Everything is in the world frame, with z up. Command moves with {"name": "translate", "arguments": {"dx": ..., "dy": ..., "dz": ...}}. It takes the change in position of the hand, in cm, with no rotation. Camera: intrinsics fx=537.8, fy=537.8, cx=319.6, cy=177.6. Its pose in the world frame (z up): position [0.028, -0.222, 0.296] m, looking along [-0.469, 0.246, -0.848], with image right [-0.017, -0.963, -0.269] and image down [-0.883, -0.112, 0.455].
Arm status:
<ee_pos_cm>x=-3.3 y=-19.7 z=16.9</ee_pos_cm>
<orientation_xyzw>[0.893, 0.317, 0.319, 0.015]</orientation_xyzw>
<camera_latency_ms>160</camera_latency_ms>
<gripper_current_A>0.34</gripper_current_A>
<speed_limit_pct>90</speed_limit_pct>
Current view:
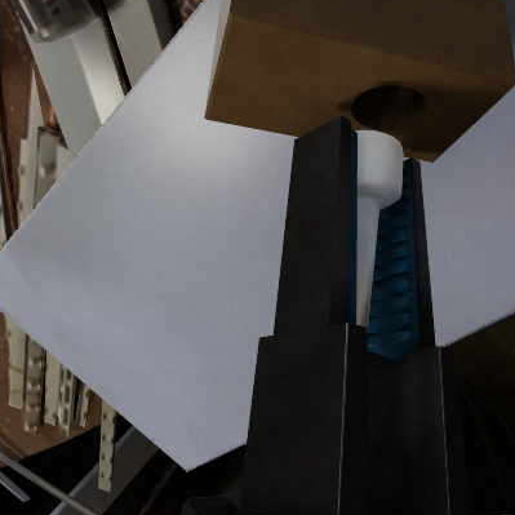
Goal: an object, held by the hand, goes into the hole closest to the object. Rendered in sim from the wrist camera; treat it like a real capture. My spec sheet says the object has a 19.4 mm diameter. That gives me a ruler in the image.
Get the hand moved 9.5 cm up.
{"name": "translate", "arguments": {"dx": 0.0, "dy": 0.0, "dz": 9.5}}
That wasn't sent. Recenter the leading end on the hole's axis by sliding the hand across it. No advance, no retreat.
{"name": "translate", "arguments": {"dx": 0.1, "dy": -0.6, "dz": -0.1}}
